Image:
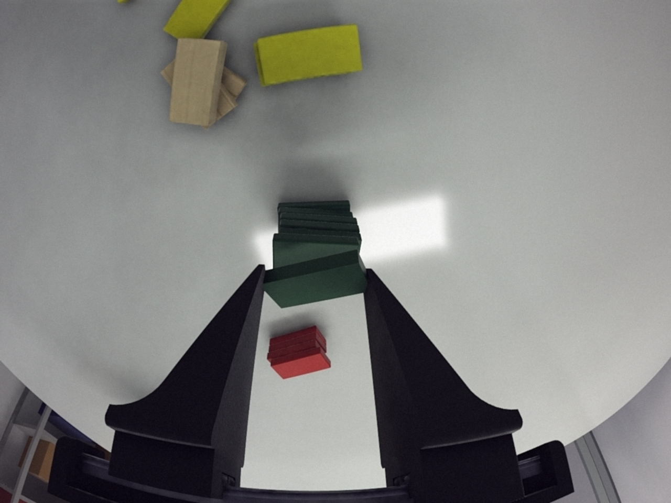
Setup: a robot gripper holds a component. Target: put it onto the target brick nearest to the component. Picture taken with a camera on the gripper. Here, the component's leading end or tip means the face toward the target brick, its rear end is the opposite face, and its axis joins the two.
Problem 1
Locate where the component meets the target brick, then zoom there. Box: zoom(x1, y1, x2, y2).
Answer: zoom(220, 160, 400, 340)
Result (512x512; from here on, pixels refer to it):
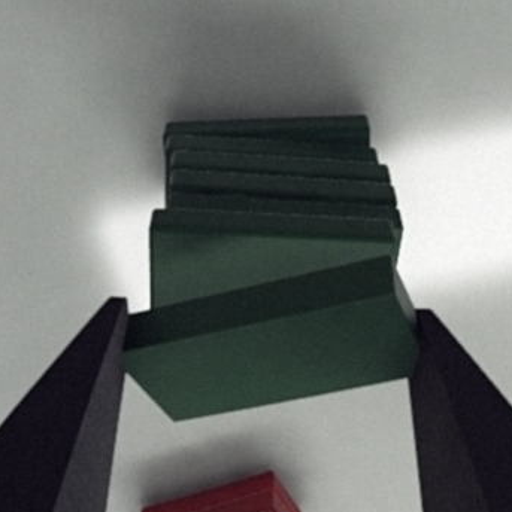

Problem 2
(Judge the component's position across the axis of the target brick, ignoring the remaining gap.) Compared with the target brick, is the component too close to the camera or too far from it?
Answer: Too close

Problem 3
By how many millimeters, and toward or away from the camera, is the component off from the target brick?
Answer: 9.2 mm toward the camera.

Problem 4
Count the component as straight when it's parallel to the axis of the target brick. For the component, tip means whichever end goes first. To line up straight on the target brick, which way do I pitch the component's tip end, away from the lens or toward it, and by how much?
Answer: Away from the lens, 16°

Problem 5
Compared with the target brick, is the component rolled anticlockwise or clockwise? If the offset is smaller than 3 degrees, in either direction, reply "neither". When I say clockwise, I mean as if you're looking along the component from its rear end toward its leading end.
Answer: anticlockwise

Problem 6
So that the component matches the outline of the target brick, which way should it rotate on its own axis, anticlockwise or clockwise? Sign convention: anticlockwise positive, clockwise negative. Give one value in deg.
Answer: -25

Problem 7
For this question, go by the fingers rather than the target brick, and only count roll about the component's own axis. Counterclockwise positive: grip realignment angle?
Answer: -24°

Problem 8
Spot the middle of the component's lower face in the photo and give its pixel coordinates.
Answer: [272, 326]

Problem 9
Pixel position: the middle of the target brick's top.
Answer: [269, 284]

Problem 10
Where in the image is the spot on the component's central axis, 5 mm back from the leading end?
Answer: [272, 354]

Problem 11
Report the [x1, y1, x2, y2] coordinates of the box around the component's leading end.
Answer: [112, 251, 427, 386]

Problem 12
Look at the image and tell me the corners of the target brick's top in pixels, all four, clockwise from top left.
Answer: [146, 225], [399, 239], [382, 337], [148, 326]

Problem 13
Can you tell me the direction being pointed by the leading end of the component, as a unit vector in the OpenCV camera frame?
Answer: [-0.03, -0.78, 0.63]

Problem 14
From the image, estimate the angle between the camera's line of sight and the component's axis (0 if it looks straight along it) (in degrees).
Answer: 55 degrees

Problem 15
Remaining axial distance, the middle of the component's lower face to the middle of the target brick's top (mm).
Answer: 23.0 mm

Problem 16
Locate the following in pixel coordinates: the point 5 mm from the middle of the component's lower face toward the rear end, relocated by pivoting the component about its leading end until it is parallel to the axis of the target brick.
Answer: [272, 348]

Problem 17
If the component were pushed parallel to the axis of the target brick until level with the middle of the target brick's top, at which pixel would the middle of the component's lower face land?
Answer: [272, 240]

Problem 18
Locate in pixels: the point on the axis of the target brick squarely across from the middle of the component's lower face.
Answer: [269, 372]
